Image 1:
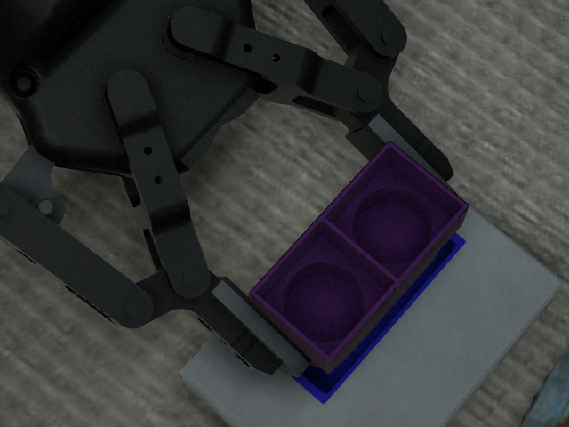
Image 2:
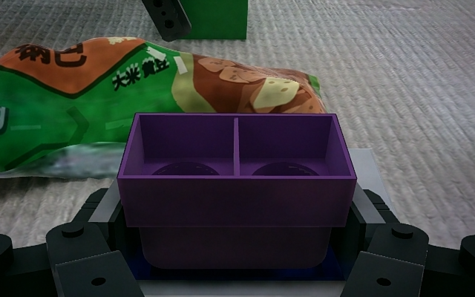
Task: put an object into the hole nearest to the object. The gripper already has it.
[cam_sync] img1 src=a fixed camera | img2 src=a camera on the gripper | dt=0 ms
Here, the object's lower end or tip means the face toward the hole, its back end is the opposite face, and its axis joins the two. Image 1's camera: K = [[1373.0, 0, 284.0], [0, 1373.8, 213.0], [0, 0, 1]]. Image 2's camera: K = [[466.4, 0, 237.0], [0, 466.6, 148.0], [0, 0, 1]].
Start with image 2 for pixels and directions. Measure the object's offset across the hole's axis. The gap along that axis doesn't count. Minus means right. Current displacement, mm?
1.5 mm
